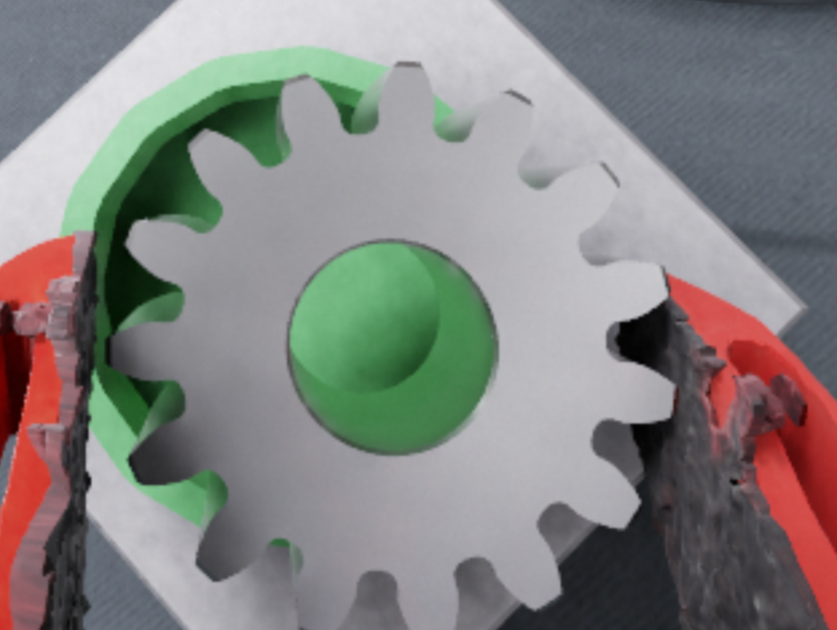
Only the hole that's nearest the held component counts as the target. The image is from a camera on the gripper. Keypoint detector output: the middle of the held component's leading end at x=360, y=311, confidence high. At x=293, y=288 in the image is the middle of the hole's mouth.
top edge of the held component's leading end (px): x=357, y=89
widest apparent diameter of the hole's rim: 436 px
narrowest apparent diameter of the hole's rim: 421 px
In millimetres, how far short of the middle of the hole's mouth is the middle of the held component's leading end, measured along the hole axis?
Can't tell exactly when looking along the axis: about 3 to 16 mm. A side view would help.
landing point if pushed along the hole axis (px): x=355, y=305
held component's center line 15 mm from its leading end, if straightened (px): x=372, y=324
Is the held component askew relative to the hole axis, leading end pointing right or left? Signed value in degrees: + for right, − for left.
-1
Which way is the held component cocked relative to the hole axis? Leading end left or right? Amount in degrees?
left, 1 degree
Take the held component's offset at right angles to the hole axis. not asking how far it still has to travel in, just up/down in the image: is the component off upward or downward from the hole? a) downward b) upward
a
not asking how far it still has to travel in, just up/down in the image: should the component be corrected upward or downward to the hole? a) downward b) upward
b
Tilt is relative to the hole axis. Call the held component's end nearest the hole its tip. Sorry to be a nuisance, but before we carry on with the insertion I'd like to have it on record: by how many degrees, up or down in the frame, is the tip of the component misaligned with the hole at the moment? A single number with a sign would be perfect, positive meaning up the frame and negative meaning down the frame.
+2°
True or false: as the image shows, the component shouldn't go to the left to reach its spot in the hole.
False
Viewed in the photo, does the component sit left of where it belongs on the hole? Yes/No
No
